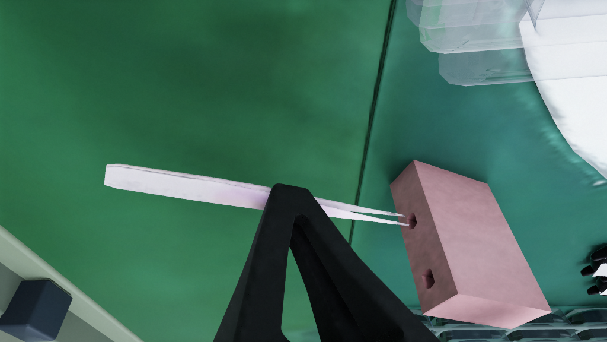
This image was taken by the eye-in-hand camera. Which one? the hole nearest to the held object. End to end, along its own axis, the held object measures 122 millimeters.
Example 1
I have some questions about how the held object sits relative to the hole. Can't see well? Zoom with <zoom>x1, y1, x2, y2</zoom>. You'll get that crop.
<zoom>360, 180, 460, 280</zoom>
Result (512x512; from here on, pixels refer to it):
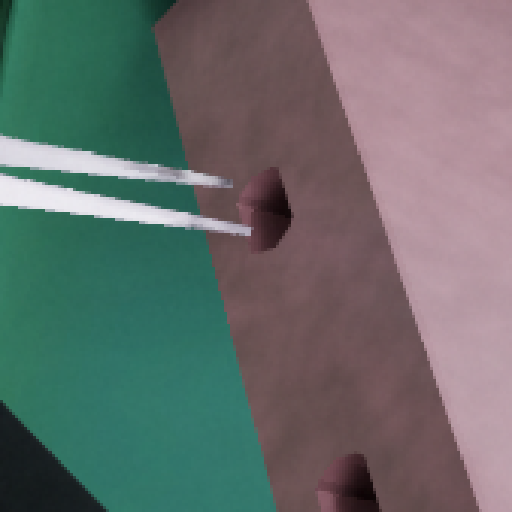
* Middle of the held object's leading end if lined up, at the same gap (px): (244,205)
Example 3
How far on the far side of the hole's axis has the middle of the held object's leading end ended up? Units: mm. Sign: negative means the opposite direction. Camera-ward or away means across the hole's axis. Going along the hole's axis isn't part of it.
0.6
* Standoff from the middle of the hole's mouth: 2.2 mm
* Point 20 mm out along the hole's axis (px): (74,160)
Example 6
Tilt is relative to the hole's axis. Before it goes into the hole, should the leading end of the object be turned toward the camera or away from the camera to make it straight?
toward
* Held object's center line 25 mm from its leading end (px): (7,171)
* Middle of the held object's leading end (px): (239,206)
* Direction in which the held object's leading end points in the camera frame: [0.89, 0.18, 0.41]
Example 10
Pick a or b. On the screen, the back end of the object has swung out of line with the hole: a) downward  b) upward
a
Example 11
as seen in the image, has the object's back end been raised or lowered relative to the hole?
it's been lowered.
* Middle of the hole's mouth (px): (264,210)
